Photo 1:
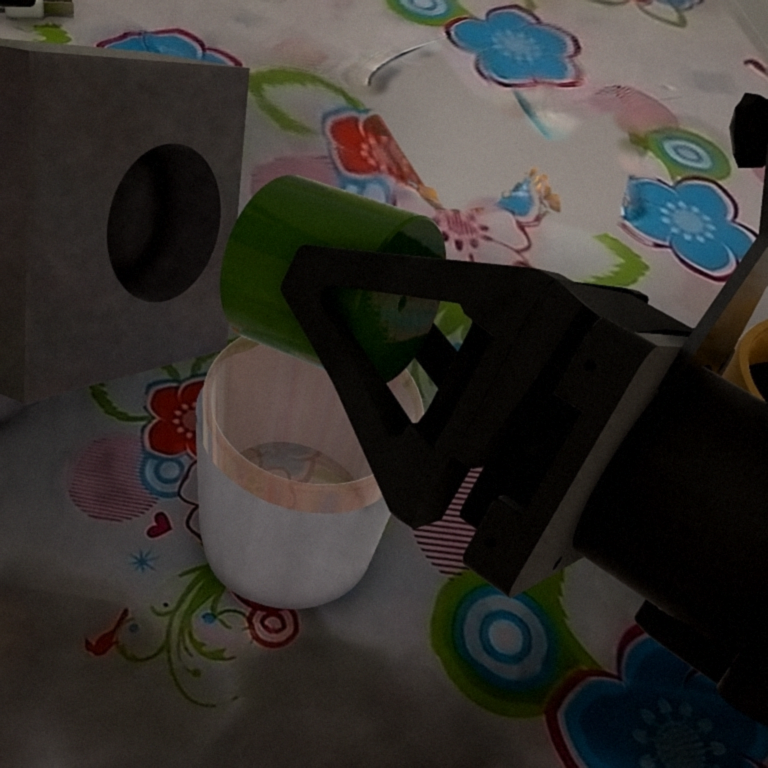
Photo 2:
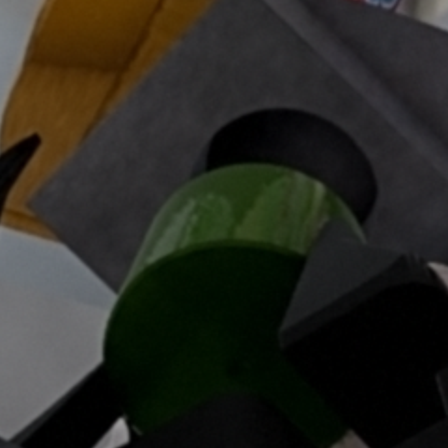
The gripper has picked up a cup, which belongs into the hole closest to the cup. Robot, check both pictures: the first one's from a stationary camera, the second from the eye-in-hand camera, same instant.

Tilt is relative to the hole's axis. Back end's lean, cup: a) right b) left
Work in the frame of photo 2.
a
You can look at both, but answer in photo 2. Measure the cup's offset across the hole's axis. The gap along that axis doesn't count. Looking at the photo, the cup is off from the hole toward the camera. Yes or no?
No
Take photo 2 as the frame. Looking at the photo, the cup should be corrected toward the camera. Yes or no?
Yes
